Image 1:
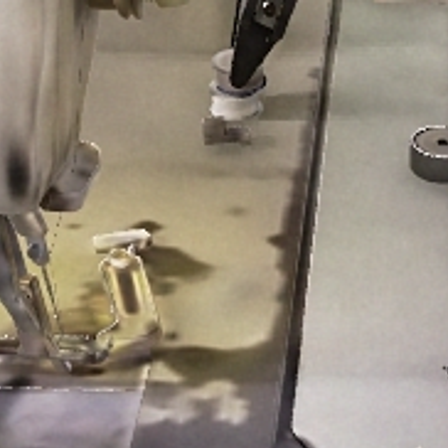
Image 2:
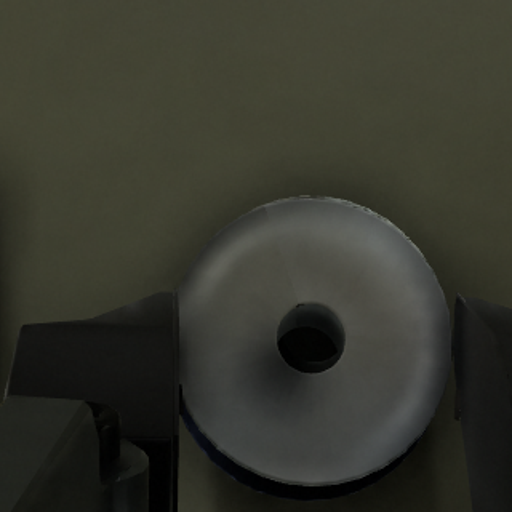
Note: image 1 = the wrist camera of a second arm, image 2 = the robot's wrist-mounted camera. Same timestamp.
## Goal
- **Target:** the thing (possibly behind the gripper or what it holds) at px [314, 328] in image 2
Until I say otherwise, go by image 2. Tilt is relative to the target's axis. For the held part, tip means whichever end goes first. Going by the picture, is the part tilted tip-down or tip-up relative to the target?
tip-down
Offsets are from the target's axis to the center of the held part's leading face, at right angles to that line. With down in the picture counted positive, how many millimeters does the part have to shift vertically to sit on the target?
-3 mm
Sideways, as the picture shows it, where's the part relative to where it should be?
Too far left
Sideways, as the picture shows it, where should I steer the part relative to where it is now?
Further right
